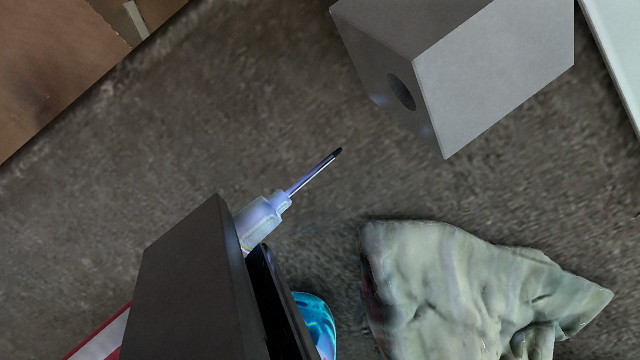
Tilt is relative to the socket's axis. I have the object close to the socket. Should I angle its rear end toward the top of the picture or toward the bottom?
Top
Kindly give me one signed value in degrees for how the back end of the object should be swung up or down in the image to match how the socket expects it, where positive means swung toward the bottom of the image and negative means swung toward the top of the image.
-4°
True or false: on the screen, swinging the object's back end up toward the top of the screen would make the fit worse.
False
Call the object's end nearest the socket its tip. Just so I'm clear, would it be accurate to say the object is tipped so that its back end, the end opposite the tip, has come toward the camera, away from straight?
Yes
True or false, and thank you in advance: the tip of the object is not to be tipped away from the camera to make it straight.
True
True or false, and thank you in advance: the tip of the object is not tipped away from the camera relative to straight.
False
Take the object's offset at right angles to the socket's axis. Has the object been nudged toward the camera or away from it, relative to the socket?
Toward it
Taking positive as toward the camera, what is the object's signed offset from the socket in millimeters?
+2.1 mm
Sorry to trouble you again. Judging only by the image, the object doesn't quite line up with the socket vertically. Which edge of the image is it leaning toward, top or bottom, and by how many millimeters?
Bottom, 2.6 mm
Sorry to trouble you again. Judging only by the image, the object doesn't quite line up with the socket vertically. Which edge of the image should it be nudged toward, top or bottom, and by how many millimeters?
Top, 2.6 mm
